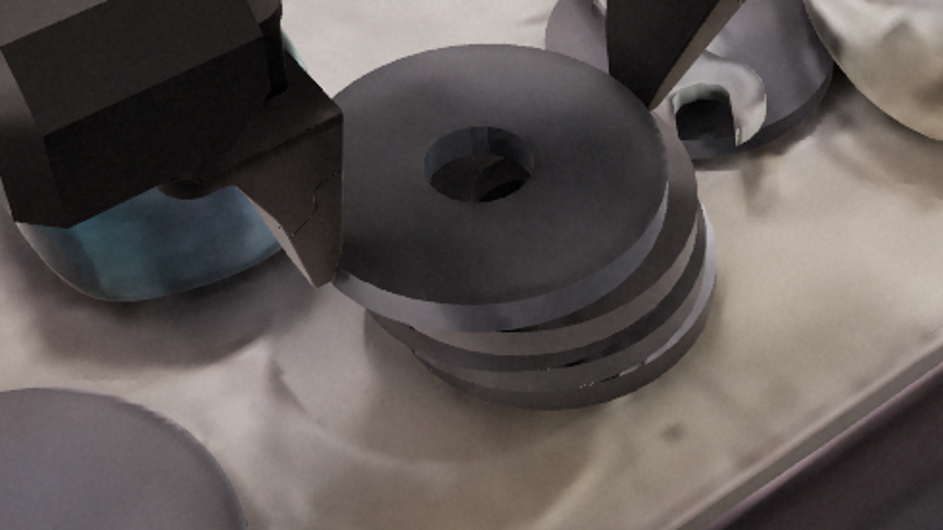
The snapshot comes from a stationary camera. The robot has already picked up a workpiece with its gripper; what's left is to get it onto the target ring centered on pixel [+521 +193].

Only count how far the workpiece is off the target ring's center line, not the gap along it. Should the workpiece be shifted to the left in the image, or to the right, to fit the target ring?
It should be shifted to the right.
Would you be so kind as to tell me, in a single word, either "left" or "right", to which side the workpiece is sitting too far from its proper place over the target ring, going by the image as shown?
left
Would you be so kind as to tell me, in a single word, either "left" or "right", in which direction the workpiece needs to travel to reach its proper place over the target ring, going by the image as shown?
right
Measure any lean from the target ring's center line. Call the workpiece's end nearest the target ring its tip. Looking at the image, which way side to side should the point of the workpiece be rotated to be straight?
Right
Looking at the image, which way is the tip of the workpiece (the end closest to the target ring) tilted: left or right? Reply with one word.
left
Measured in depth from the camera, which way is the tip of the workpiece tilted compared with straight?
Toward the camera
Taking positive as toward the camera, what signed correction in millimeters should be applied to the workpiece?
-14.2 mm
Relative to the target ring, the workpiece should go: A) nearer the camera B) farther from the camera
B
